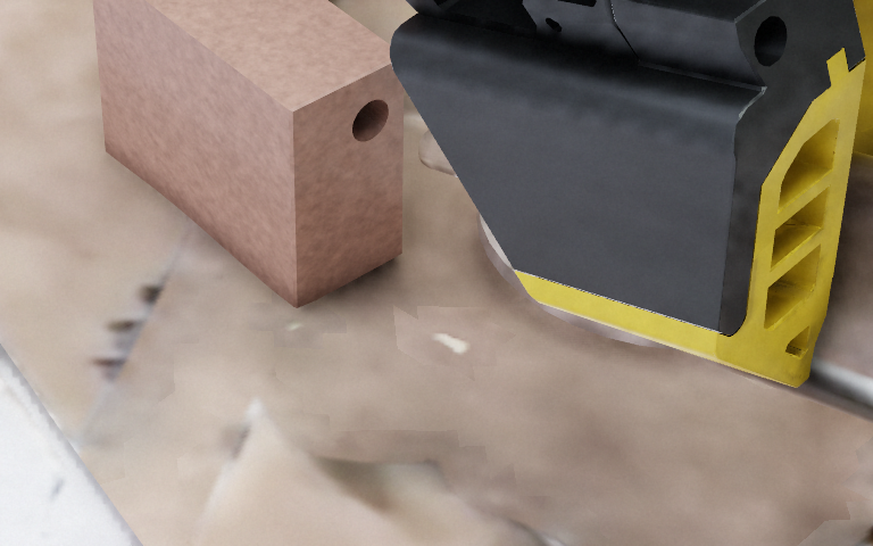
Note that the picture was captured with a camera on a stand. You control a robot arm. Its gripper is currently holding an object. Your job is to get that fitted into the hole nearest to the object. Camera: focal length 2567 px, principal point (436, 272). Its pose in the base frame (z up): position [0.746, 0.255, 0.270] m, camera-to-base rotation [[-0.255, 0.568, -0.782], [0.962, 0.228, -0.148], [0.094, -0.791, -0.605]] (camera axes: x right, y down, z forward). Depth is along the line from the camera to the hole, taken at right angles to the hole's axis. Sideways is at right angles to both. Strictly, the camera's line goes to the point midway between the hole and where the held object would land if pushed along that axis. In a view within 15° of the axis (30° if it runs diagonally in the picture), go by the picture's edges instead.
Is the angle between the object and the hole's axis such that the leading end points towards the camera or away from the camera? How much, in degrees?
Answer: away, 8°
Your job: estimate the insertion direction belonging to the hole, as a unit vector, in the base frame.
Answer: [-0.56, -0.83, 0.00]
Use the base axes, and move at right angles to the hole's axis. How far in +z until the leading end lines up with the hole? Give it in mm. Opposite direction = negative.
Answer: 4.0
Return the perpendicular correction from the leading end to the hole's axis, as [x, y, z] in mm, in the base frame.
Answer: [6.3, -4.3, 4.0]
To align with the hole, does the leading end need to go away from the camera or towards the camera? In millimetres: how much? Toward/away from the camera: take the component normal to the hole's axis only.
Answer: towards, 8.2 mm
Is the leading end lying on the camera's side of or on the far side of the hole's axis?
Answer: far side
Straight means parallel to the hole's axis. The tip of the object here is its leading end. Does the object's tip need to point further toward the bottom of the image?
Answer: No
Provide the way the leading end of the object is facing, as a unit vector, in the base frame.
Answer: [-0.48, -0.83, -0.26]
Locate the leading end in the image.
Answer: (432, 146)
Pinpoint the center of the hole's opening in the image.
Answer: (370, 120)
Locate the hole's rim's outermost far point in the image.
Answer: (382, 129)
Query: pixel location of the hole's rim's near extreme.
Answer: (358, 111)
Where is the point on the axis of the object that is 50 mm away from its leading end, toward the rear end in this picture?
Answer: (665, 221)
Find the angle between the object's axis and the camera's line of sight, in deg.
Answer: 48°
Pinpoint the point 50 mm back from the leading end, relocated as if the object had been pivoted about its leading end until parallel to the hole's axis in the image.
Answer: (645, 304)
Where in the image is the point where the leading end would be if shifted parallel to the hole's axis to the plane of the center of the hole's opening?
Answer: (404, 126)
